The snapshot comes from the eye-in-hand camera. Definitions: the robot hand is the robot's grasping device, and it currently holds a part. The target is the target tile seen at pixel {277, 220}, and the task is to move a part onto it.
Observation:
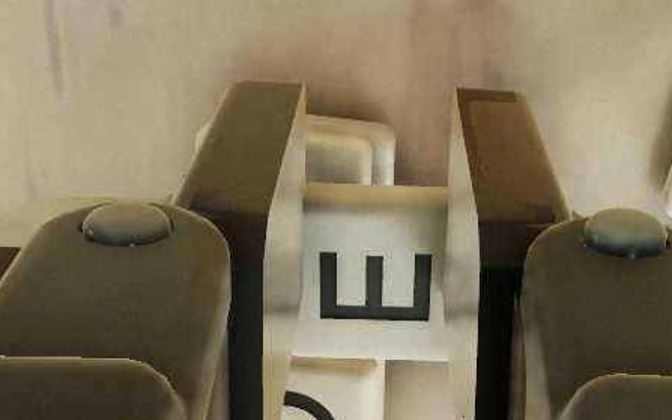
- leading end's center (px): (378, 264)
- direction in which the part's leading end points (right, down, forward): [-0.02, -0.51, 0.86]
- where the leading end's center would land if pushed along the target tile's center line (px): (391, 240)
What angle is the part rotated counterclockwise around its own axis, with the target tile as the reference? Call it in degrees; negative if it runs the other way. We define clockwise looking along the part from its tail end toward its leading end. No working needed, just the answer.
-0.2
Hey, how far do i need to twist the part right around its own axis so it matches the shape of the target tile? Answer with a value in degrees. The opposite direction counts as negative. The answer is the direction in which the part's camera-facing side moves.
-0.2
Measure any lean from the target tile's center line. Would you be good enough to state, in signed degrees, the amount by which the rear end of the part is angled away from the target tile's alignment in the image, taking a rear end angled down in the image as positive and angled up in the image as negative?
+5.6°
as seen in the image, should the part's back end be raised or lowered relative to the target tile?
it should be raised.
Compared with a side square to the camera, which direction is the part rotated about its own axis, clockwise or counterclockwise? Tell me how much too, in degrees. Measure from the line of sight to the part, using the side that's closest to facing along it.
counterclockwise, 2.0°
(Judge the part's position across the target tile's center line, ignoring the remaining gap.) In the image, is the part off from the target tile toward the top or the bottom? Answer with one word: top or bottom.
bottom
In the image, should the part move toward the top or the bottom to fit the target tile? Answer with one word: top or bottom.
top
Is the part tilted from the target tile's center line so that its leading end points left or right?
left
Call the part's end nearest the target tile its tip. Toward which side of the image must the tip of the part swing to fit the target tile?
Right
